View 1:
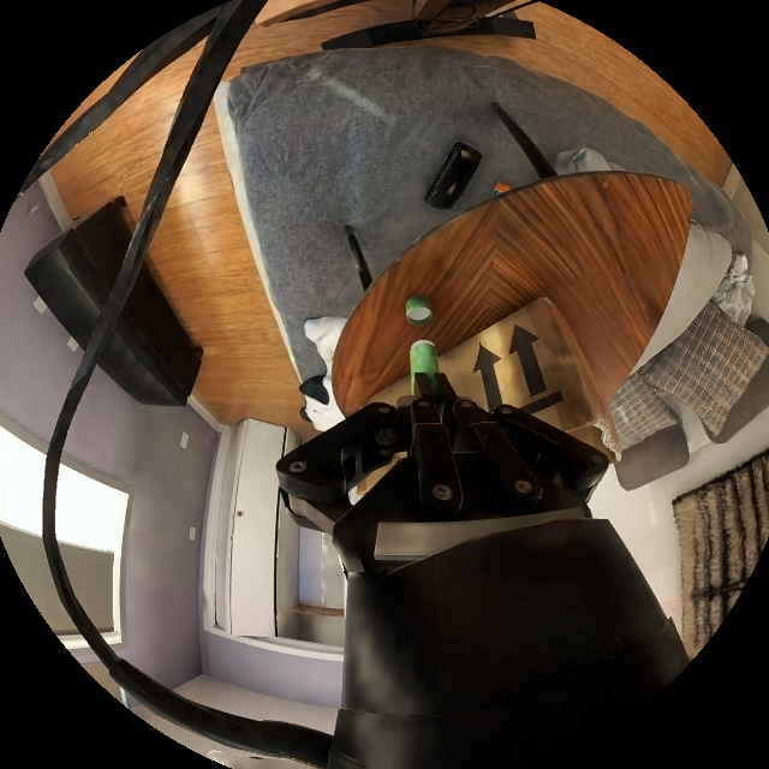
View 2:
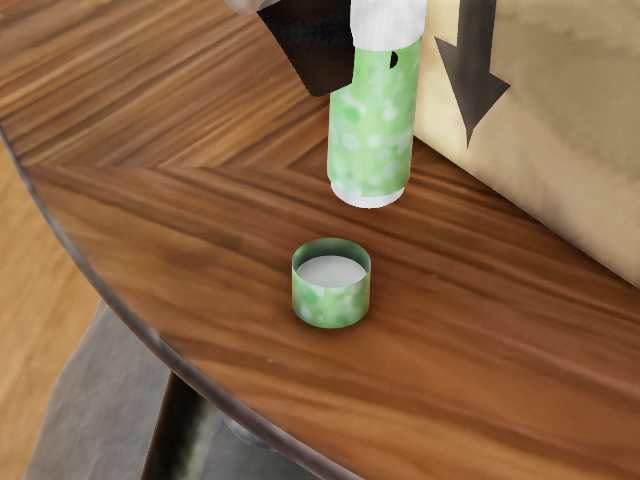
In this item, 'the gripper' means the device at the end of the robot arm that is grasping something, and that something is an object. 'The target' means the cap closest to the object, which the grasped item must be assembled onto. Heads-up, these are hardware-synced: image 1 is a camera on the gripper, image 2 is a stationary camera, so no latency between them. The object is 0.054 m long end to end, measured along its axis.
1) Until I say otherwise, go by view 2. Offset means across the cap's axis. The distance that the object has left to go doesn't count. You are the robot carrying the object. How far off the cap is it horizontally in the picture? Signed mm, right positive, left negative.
+8 mm
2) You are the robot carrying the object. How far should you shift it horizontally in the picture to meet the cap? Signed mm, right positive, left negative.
-8 mm
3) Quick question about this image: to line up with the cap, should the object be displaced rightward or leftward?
It should be displaced leftward.
